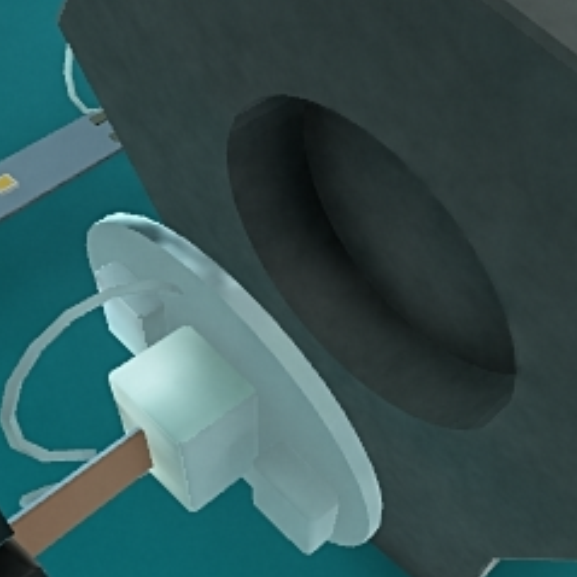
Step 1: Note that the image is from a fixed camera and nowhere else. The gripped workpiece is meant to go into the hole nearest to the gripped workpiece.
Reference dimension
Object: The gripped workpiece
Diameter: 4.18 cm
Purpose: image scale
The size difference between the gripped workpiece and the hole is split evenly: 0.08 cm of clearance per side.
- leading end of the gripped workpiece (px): (244, 385)
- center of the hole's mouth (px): (365, 279)
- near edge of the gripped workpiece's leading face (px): (299, 346)
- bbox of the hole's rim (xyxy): [227, 94, 514, 429]
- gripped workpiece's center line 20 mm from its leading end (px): (70, 509)
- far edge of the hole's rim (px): (304, 325)
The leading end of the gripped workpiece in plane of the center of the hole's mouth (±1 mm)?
no
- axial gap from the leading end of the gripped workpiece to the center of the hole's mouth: 1.70 cm
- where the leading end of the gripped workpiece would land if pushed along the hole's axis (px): (360, 299)
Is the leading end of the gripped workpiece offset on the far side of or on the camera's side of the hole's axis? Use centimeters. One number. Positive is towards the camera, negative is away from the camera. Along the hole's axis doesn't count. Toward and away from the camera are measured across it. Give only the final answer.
-0.42
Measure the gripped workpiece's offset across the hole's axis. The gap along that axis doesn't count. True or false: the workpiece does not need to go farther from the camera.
True
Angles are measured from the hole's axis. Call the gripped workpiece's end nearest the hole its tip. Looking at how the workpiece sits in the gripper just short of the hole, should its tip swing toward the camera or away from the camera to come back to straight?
Its tip should swing 3° away from the camera.
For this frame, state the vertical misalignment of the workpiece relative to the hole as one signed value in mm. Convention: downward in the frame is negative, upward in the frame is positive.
-1.5 mm
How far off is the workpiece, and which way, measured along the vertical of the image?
1.5 mm toward the bottom
